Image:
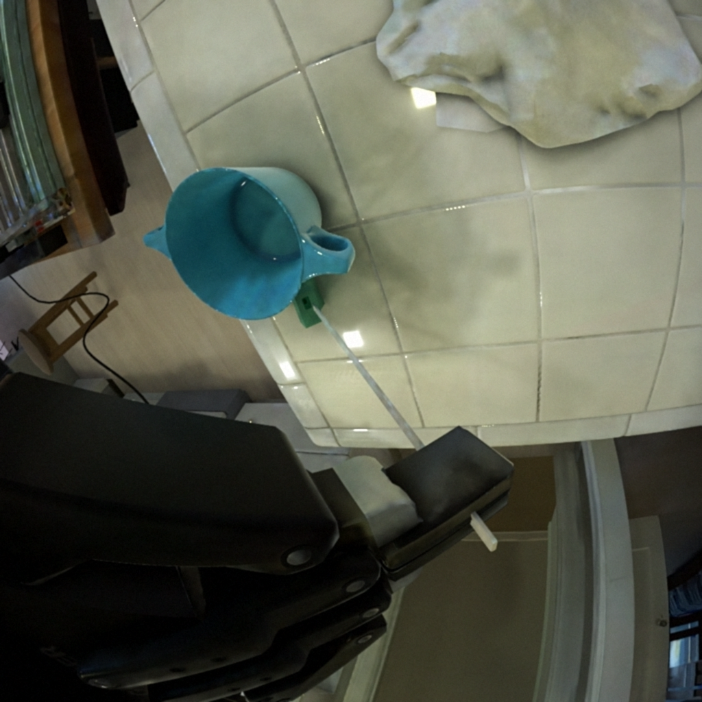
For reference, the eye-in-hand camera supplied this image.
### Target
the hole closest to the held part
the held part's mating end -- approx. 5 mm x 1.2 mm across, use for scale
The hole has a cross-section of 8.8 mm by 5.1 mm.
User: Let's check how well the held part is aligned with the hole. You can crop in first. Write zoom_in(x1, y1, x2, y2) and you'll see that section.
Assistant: zoom_in(280, 260, 380, 360)
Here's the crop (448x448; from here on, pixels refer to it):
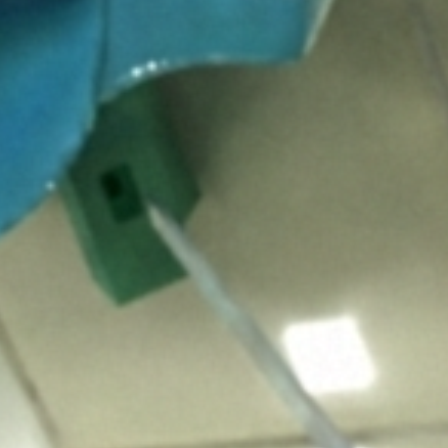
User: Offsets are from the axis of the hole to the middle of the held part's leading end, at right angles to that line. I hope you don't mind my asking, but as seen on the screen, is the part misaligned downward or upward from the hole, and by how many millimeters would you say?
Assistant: Upward, 2.6 mm
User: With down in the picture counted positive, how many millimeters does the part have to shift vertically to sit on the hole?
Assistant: 2.6 mm
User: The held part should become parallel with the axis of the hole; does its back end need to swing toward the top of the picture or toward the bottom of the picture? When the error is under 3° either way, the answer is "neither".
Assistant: neither
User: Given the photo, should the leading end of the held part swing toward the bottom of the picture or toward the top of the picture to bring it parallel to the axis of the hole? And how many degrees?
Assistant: 2.2° down
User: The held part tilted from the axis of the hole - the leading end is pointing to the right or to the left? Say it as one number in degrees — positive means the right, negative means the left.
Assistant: 4.4
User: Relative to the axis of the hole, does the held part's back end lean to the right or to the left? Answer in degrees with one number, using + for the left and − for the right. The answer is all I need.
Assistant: 4.4
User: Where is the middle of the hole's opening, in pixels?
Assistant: (121, 193)
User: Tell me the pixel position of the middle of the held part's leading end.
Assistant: (153, 209)
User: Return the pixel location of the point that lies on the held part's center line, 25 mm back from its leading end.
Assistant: (194, 264)
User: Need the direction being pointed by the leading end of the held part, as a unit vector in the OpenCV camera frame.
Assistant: [-0.30, -0.39, 0.87]
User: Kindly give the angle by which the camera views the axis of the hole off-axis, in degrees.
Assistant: 20.3
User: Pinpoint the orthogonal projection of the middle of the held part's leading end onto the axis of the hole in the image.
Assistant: (160, 226)
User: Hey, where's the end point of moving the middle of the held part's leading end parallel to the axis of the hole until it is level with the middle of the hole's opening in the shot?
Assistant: (115, 177)
